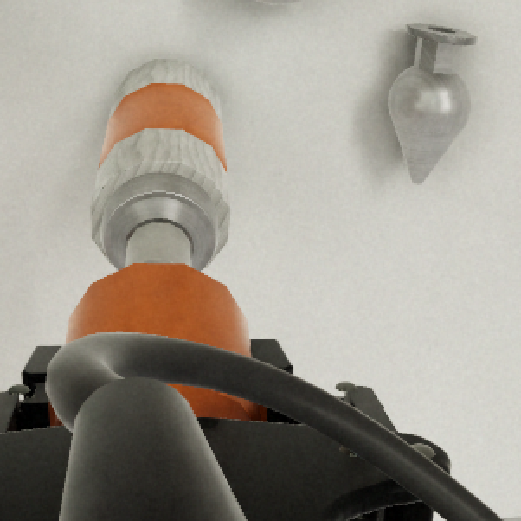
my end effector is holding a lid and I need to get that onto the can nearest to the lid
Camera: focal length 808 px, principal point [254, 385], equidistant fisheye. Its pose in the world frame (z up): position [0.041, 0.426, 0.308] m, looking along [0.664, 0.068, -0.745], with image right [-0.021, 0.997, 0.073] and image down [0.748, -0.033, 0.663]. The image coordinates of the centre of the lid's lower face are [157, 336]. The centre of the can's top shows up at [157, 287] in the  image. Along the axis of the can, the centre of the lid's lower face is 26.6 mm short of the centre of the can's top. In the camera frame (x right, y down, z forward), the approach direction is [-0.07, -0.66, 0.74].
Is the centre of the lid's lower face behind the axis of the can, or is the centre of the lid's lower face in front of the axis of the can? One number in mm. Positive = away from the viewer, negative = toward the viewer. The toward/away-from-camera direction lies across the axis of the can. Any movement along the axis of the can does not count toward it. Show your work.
Leading end at [157, 336], can at [157, 287]
Gap along the axis ≈ 26.6 mm
Pushed straight on, it lands at [159, 274]
Its miss has a component of 12.6 px toward the viewer
Scale that way ≈ 3.1 px/mm
Offset = 12.6 / 3.1 = 4.1 mm
=> -4.1
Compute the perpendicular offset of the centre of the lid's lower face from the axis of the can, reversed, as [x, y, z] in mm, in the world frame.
[4.0, -0.8, 0.0]
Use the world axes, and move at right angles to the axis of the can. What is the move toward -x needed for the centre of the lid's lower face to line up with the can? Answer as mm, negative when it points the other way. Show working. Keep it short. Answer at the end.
Move to the right ≈ -0.5 mm, along [0.08, 1.00, 0.00]
Move away from the viewer ≈ 4.1 mm, along [1.00, -0.08, 0.00]
x: -0.5 × 0.08 + 4.1 × 1.0 = 4.1 mm
=> -4.1
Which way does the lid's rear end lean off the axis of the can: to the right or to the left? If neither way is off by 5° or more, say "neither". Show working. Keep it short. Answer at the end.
Leading end at [157, 336]
10 mm back along its center line: [157, 363]
If it were straight, that would be at [156, 363]
The difference has a component of 1.0 px to the right
At about 4.35 px/mm, that's 1.0 / 4.35 = 0.2 mm
Its rear end leans asin(0.2 / 10) = 1° that way, so its leading end points to the left
=> neither
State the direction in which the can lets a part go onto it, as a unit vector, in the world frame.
[0.00, 0.00, -1.00]
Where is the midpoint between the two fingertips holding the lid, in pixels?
[157, 383]
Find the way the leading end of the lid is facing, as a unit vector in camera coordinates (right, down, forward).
[-0.10, -0.66, 0.74]
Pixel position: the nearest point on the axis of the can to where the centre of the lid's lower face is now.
[155, 349]
